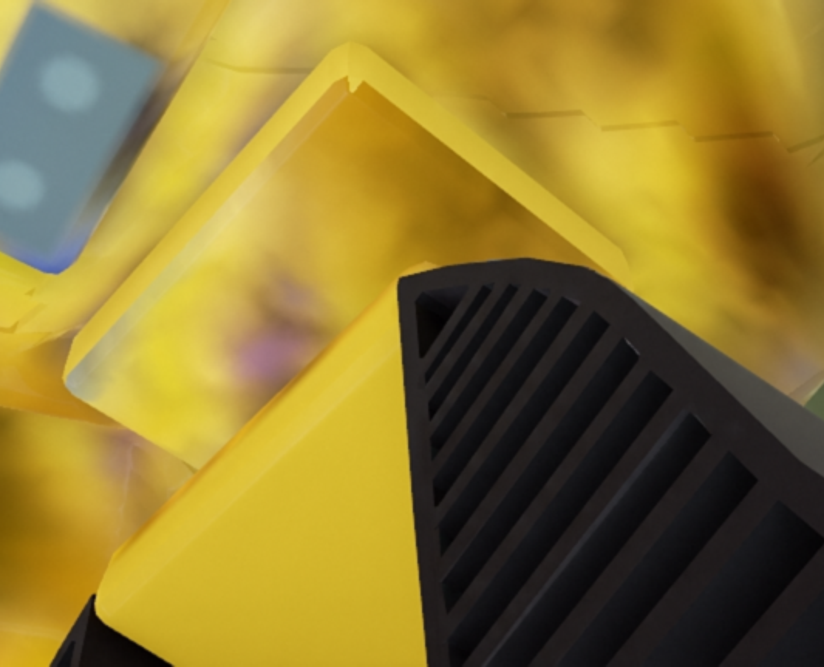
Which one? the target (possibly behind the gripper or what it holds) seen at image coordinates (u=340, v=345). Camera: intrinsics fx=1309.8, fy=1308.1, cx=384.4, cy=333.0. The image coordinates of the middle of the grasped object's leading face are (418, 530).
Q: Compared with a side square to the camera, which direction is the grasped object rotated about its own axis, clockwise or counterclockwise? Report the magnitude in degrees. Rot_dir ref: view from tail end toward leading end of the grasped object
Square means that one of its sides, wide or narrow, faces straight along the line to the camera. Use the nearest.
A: Clockwise, 32.9°
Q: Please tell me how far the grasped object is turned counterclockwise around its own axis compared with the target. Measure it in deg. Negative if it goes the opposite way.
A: 1.9
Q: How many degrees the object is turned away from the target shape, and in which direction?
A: 1.9° counterclockwise
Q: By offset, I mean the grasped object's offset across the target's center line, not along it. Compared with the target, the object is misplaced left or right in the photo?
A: Right
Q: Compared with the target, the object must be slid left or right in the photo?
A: Left
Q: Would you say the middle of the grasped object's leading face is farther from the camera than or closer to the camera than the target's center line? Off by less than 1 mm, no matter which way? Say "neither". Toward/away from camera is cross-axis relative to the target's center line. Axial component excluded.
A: Farther
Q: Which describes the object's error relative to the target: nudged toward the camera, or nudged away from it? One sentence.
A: It's nudged away from the camera.
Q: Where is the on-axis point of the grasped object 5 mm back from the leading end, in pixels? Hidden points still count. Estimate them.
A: (410, 578)
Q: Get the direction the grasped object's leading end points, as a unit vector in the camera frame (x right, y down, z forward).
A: [0.13, -0.58, 0.81]
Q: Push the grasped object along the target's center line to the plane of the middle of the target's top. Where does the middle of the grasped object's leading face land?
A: (414, 389)
